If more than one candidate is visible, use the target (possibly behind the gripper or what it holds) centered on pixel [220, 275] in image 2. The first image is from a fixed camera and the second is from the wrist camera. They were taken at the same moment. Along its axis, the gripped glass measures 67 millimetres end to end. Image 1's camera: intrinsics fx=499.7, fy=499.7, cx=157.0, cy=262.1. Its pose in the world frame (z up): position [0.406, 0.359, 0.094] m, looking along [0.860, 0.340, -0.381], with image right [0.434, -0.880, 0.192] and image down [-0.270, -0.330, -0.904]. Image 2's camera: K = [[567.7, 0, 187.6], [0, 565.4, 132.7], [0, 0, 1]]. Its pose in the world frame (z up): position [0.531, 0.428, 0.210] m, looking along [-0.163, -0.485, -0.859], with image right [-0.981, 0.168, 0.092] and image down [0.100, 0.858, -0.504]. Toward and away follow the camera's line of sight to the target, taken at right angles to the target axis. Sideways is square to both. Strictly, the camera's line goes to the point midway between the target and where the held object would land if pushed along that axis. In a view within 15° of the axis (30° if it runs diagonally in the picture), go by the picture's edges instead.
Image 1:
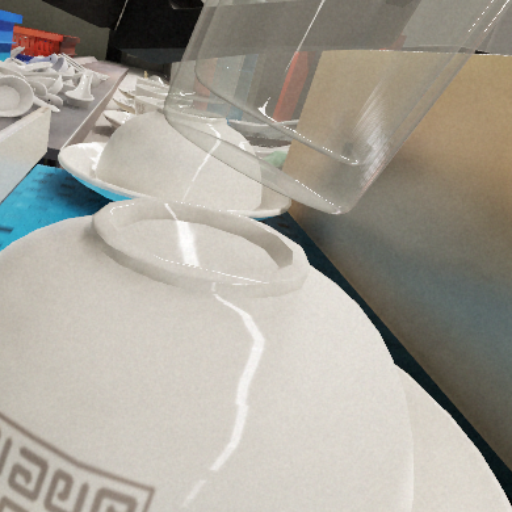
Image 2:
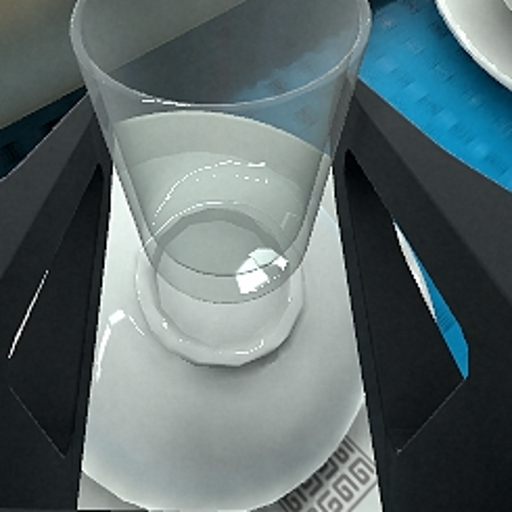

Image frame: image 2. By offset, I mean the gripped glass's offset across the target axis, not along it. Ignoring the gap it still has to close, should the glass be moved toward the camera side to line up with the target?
Yes

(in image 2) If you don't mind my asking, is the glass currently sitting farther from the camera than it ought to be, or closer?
farther

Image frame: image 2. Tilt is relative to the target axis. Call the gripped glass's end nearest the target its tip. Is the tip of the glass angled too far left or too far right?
Too far right

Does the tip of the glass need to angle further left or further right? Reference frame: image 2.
Further left

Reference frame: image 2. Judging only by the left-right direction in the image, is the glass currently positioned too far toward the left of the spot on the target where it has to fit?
Yes

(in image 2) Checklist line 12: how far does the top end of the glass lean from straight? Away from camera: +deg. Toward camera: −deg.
8.0°

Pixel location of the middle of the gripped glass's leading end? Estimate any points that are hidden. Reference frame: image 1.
(250, 165)

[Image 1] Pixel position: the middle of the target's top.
(201, 231)

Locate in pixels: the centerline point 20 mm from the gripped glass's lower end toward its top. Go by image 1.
(308, 66)

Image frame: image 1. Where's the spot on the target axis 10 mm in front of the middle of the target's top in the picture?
(213, 185)

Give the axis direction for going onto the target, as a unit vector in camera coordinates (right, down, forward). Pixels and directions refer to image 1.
[-0.19, 0.90, 0.38]

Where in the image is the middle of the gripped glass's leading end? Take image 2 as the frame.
(224, 232)

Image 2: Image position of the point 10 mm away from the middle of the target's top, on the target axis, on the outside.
(226, 264)

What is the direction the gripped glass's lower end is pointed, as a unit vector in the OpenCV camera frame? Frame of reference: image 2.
[0.06, 0.68, 0.73]

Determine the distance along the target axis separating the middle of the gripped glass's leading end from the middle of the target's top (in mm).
15.9

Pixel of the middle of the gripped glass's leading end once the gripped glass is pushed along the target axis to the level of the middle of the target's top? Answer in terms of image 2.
(215, 252)

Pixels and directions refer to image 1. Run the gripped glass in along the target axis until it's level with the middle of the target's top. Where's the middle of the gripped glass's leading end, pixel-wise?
(230, 241)

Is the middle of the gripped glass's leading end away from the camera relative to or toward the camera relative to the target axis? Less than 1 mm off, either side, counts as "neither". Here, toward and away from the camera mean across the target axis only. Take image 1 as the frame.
Toward

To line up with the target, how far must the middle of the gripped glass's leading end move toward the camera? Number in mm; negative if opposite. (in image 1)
-1.7
